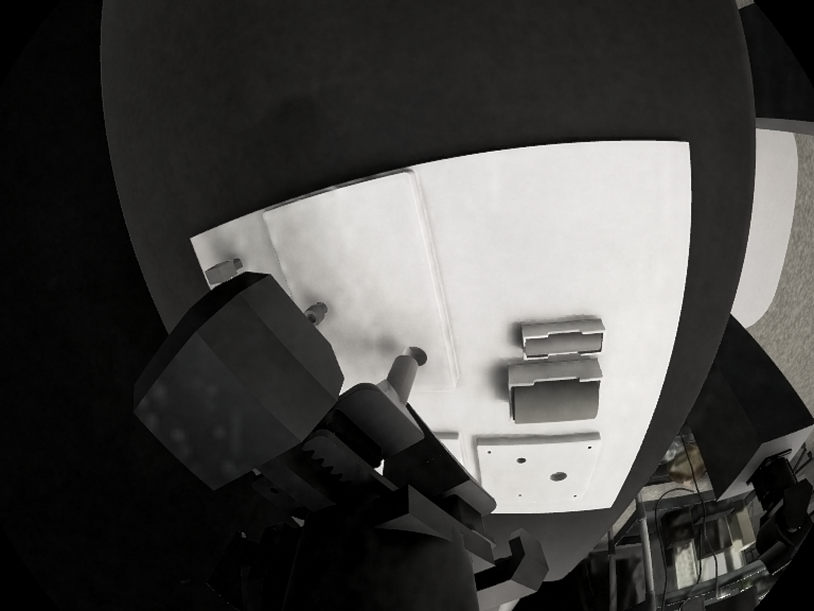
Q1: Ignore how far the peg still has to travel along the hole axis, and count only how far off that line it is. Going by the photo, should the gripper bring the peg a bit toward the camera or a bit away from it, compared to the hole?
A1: A bit away from the camera, 5.0 mm.

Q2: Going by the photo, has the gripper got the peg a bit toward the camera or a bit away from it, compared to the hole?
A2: A bit toward the camera, 5.0 mm.

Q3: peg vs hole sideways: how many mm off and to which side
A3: 3.3 mm, left

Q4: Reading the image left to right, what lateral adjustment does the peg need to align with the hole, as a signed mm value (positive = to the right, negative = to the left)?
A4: +3.3 mm

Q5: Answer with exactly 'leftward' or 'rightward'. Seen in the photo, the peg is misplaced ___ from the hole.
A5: leftward
